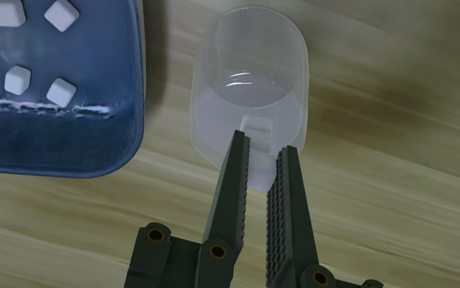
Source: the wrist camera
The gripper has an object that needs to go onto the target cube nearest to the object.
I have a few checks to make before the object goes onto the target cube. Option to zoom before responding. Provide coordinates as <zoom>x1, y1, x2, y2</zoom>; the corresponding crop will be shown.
<zoom>190, 100, 290, 200</zoom>
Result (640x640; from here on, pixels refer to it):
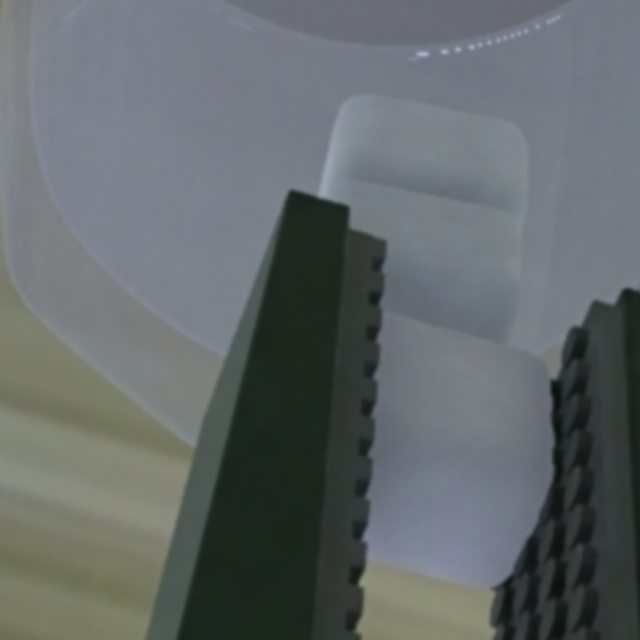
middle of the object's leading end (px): [431, 381]
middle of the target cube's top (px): [401, 358]
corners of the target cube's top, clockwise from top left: [326, 260], [520, 299], [472, 452], [286, 415]
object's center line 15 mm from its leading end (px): [427, 507]
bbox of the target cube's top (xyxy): [286, 260, 520, 452]
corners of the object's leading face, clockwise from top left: [358, 290], [556, 347], [502, 467], [310, 413]
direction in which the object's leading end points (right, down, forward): [0.07, -0.57, 0.82]
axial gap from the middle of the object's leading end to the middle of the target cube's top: 2.7 mm
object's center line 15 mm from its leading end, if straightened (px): [429, 506]
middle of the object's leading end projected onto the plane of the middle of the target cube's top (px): [432, 360]
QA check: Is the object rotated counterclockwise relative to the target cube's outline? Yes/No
No
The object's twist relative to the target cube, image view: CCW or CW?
CW
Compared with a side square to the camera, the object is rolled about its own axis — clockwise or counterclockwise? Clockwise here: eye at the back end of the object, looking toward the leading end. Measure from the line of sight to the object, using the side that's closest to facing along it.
clockwise
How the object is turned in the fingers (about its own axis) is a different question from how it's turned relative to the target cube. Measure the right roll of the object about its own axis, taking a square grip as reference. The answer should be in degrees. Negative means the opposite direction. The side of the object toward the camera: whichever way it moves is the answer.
-1
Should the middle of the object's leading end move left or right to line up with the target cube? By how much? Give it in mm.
left, 2.4 mm
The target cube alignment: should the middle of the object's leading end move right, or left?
left
